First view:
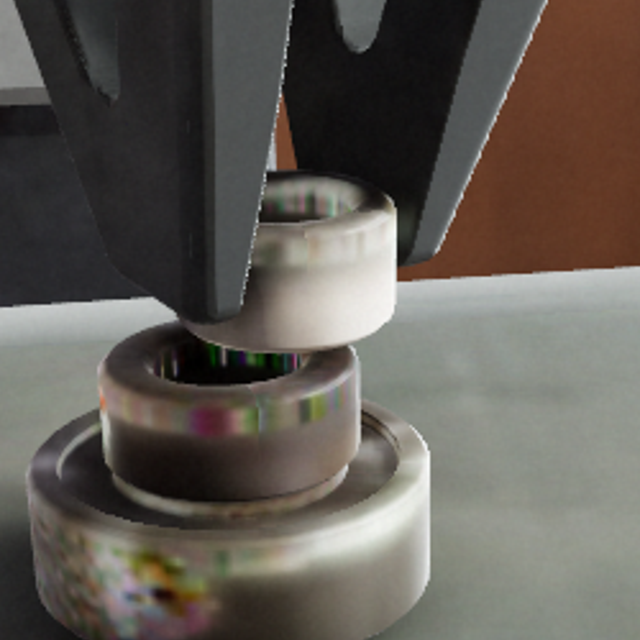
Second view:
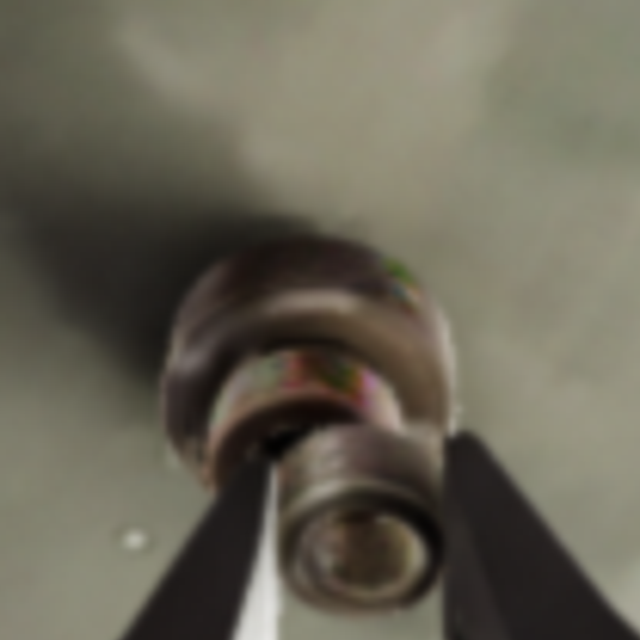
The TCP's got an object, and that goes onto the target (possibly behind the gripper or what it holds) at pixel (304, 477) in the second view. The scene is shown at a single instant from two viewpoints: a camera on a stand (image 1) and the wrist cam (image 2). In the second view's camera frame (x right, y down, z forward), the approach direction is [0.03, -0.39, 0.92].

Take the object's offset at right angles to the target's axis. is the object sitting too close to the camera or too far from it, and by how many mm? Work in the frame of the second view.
too close to the camera, 0.7 mm
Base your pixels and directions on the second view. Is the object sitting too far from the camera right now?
No
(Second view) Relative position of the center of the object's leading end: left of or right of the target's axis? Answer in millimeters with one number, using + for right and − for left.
5.1
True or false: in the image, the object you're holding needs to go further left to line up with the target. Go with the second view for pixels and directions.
True
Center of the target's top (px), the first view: [226, 353]
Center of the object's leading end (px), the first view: [284, 317]
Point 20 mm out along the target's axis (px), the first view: [213, 75]
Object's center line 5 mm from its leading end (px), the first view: [283, 252]
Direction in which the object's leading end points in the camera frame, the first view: [0.03, 0.88, 0.48]
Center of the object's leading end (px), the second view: [358, 485]
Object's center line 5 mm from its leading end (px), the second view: [358, 525]
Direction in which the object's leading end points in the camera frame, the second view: [0.02, -0.41, 0.91]
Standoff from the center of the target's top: 1.5 mm
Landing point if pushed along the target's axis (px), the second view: [358, 474]
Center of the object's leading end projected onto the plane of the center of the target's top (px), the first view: [284, 337]
